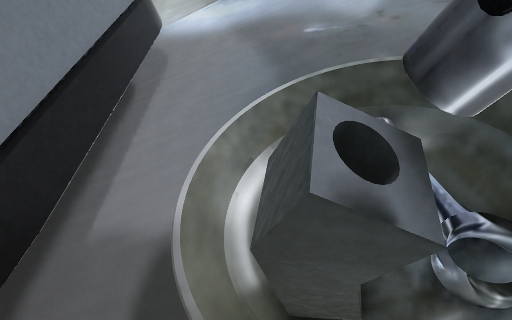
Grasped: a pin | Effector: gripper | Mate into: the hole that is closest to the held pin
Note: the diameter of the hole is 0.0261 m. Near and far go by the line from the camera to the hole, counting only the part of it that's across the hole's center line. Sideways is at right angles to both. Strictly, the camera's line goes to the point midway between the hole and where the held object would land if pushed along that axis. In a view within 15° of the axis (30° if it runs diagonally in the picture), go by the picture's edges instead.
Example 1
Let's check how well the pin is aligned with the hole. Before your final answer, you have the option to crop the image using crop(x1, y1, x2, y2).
crop(232, 0, 512, 280)
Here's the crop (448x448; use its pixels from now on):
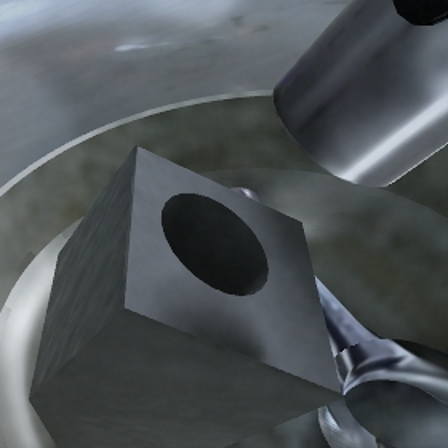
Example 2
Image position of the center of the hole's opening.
(215, 241)
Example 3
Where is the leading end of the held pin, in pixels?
(330, 133)
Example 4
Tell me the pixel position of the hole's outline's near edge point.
(186, 268)
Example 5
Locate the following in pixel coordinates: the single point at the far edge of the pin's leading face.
(353, 112)
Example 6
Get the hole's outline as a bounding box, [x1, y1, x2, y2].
[161, 193, 268, 296]
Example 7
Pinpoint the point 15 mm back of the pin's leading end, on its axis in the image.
(416, 56)
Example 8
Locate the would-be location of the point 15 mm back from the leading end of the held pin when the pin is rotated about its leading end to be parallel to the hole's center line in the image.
(416, 54)
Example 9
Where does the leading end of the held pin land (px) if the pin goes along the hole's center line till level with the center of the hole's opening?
(214, 239)
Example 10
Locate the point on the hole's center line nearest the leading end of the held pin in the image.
(332, 134)
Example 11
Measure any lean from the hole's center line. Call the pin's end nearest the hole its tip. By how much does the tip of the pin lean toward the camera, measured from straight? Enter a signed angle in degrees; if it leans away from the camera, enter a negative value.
-4°
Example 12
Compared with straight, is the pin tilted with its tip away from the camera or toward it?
It's tilted with its tip away from the camera.
